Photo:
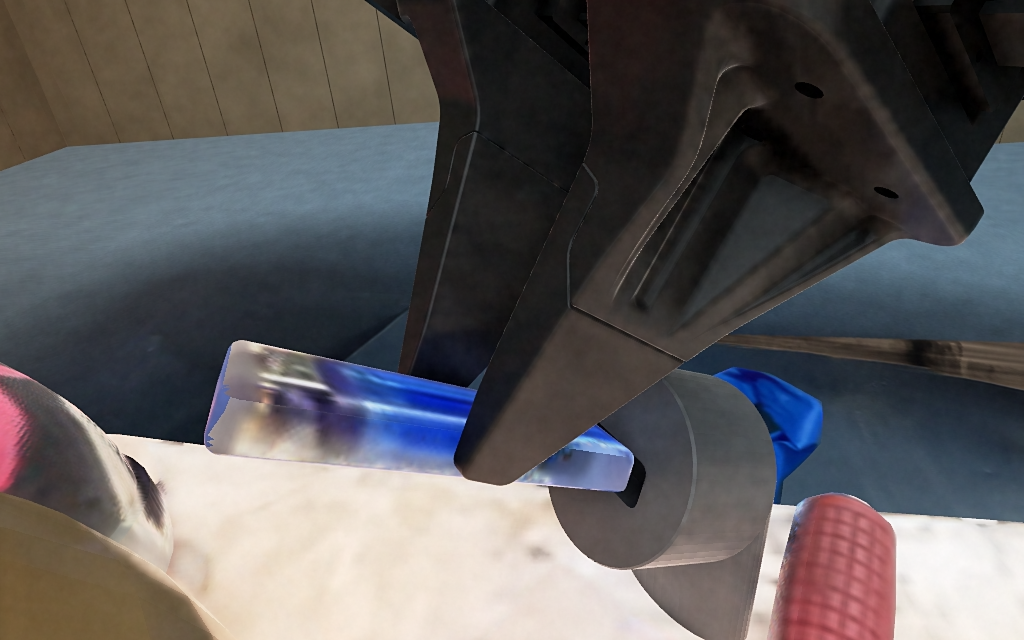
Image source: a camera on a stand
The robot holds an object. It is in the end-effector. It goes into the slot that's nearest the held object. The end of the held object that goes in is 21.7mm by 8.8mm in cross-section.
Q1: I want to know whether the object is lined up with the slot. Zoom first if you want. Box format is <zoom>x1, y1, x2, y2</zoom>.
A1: <zoom>160, 70, 730, 640</zoom>
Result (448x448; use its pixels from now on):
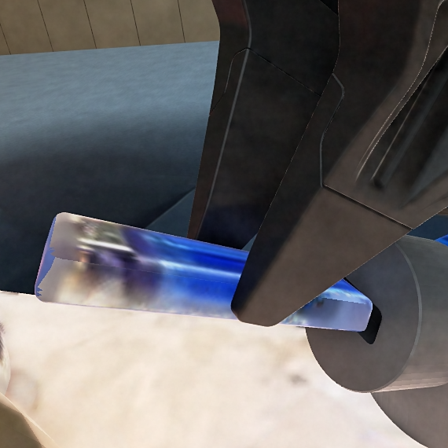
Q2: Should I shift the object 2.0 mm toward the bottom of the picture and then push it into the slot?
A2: Not yet. Tilt the object's rear end 3.4° toward the bottom of the picture and 3.9° to the far side, pivoting on its leading end. Roll it 4.4° clockwise, as seen from its rear end. Then make that move, and slide it straight in.
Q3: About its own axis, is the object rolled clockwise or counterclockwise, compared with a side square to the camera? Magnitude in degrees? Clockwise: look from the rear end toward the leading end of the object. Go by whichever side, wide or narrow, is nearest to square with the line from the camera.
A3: 23.7° clockwise
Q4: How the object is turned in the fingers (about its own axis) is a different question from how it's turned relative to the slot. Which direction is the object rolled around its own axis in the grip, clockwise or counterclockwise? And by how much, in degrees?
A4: 1.8° counterclockwise
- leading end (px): [347, 298]
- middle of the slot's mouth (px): [353, 306]
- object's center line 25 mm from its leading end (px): [280, 288]
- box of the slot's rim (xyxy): [328, 273, 381, 343]
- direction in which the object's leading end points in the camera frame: [0.76, 0.24, 0.61]
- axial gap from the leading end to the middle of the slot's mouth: 2.1 mm
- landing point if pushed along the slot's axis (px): [353, 299]
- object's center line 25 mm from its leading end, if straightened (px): [276, 294]
